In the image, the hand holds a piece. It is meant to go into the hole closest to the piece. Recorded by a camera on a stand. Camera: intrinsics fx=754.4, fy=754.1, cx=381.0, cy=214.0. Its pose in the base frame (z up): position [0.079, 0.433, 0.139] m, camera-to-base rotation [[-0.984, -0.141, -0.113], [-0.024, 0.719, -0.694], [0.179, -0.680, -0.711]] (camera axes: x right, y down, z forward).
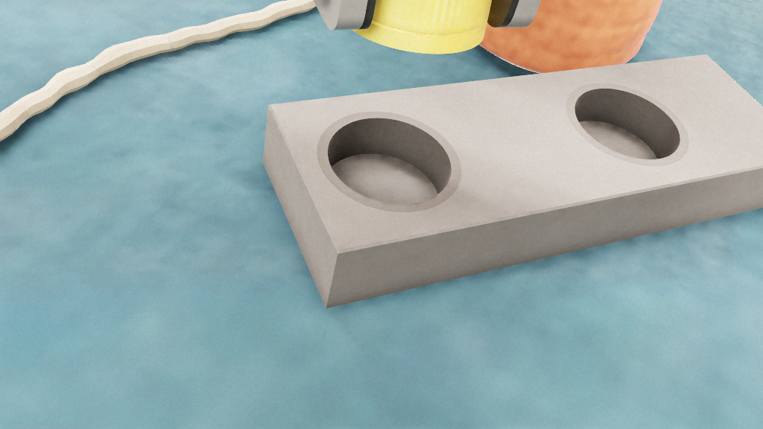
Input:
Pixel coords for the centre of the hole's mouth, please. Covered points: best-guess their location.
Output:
(390, 158)

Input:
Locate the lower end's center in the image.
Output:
(413, 22)

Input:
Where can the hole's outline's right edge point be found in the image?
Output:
(451, 173)

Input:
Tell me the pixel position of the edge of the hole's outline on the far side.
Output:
(399, 120)

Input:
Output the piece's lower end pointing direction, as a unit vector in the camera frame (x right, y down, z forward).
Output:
[-0.14, 0.80, 0.59]

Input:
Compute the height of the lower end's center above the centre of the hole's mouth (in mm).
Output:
37.8

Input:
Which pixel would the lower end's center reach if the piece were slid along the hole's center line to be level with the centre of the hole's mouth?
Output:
(380, 158)

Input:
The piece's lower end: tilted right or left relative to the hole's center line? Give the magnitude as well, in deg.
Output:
4° right

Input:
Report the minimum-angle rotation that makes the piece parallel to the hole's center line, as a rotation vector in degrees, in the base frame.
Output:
[-10, -3, 0]

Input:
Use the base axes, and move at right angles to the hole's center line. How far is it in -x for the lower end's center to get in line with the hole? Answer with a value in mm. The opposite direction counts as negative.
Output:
+2.4

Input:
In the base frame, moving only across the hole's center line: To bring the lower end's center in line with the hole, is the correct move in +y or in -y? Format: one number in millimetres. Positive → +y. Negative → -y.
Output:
-0.5

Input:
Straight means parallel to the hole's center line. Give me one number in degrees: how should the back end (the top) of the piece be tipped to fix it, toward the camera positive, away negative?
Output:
+9°

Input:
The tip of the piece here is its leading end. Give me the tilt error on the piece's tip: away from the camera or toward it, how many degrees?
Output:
Toward the camera, 9°

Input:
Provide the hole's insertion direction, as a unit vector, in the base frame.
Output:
[0.00, 0.00, -1.00]

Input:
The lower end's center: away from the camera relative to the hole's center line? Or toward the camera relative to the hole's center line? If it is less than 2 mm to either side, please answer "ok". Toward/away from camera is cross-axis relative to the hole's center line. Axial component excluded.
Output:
ok

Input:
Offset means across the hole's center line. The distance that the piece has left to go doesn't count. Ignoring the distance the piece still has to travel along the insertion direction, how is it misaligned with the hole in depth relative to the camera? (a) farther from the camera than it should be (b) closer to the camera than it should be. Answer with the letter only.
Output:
b

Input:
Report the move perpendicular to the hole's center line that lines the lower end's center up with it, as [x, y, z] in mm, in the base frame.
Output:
[-2.4, -0.5, 0.0]

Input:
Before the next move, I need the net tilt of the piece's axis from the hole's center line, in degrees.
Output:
10
